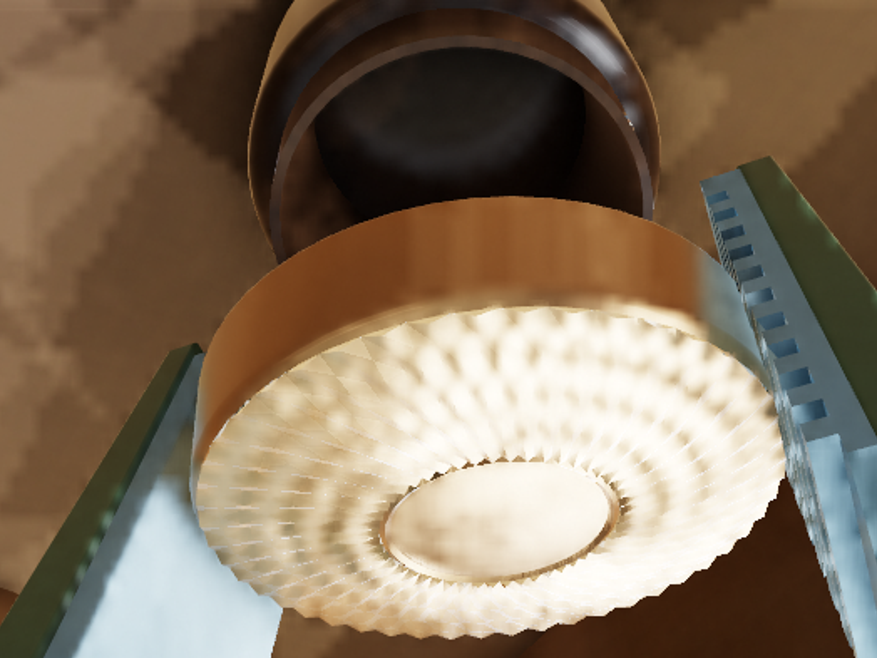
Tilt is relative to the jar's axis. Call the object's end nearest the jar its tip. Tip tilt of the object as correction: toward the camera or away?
As correction, the tip should be tilted 15° away from the camera.
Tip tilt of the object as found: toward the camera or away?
As found, the tip is tilted 15° toward the camera.
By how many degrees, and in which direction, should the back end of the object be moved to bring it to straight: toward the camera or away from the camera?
15°, toward the camera
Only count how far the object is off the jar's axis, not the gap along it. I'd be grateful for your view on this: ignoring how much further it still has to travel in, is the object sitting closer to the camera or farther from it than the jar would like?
farther
